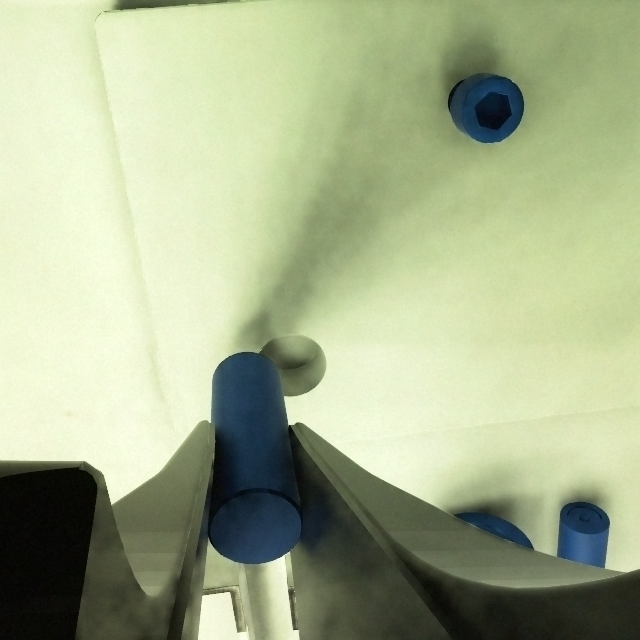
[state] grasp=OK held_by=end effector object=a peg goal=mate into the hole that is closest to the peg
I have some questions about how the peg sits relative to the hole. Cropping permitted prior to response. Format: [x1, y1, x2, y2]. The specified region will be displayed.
[90, 280, 390, 580]
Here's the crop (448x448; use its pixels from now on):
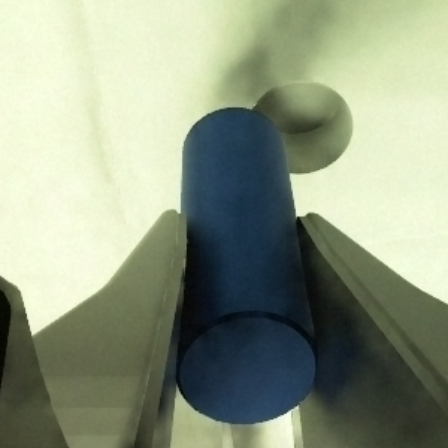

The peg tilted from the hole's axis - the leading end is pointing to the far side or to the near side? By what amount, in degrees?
far side, 1°

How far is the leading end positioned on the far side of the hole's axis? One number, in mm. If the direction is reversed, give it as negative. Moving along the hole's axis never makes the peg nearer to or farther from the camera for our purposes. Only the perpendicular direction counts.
-2.7

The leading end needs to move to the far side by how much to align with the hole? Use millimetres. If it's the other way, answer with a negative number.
2.7

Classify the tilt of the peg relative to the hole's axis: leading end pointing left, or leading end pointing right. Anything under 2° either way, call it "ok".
ok
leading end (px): (234, 151)
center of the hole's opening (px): (300, 128)
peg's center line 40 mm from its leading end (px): (244, 318)
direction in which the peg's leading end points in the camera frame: [-0.13, -0.40, 0.91]
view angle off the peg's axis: 29°
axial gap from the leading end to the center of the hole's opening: 10.1 mm
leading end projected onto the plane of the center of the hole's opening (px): (233, 119)
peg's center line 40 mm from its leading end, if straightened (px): (238, 324)
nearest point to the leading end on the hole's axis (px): (305, 160)
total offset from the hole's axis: 11.1 mm
